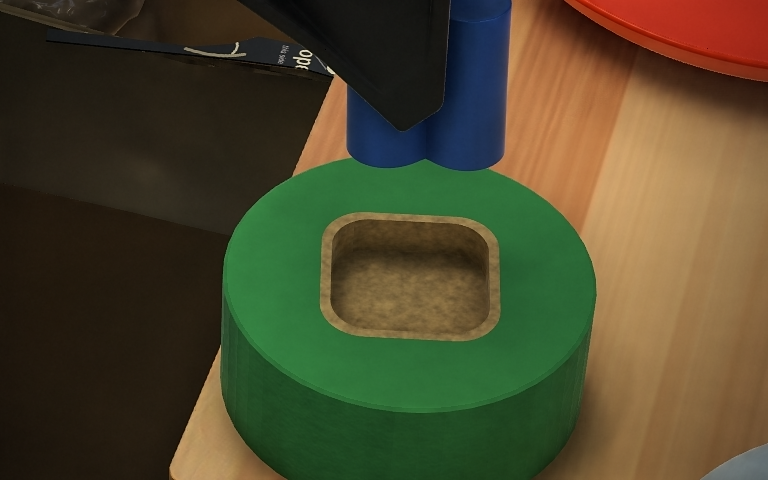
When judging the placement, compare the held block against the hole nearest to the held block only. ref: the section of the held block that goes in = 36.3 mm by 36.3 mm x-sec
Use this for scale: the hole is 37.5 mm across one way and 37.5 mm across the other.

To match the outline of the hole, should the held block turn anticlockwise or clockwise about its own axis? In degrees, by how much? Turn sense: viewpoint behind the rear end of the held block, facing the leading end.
1.7 degrees anticlockwise

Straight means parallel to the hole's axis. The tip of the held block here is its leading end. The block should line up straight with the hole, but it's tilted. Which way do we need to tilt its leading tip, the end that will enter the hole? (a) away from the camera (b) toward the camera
a

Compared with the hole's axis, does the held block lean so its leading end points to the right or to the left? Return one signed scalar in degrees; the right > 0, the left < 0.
+2.7

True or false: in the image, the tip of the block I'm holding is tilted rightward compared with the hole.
True

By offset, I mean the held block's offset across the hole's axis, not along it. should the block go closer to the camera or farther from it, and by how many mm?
closer to the camera, 11.5 mm

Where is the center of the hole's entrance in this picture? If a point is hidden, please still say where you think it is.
(410, 275)

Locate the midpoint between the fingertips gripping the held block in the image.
(430, 71)

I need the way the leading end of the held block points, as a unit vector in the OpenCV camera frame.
[-0.02, 0.82, 0.57]

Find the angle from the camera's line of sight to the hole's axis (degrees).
46.3

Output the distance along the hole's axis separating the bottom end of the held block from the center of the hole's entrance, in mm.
36.4

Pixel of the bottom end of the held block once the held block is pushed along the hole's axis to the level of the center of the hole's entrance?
(416, 242)
